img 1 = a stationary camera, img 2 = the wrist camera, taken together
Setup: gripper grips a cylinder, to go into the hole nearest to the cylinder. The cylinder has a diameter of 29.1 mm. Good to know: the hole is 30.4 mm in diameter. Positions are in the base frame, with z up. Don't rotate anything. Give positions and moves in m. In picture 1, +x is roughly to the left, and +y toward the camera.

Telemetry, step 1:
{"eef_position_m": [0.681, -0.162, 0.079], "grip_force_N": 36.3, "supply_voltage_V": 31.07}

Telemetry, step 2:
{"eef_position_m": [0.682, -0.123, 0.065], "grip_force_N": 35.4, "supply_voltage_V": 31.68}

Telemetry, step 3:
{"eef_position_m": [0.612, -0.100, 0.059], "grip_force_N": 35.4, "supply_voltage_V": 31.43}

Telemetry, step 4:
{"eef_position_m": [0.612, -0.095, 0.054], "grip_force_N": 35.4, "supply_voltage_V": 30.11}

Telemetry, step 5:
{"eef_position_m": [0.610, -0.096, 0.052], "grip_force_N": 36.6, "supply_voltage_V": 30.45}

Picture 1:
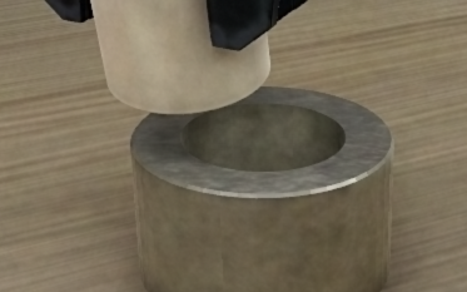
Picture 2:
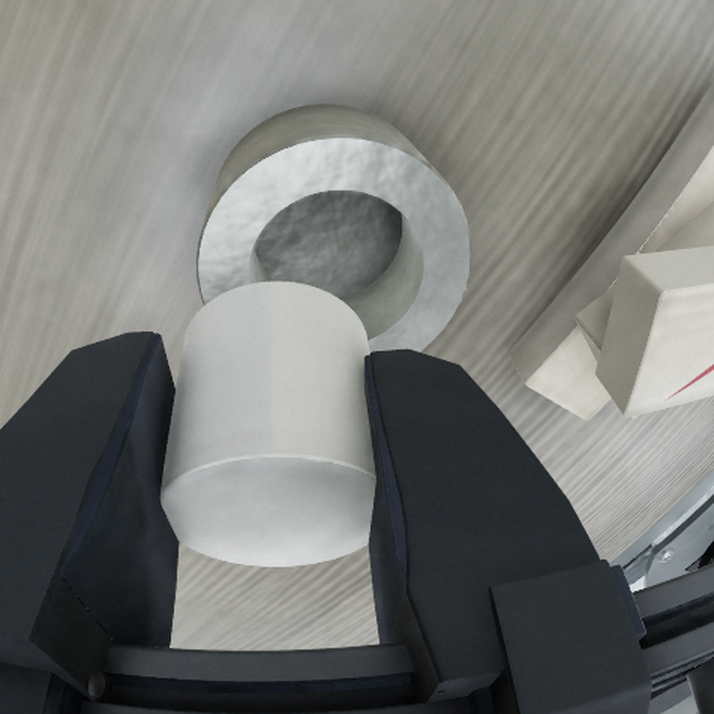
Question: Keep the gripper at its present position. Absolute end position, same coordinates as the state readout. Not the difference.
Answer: [0.610, -0.096, 0.052]
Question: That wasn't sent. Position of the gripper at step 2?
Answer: [0.682, -0.123, 0.065]
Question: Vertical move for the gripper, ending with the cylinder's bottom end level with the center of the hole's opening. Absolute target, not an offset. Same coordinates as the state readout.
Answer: [0.610, -0.096, 0.040]
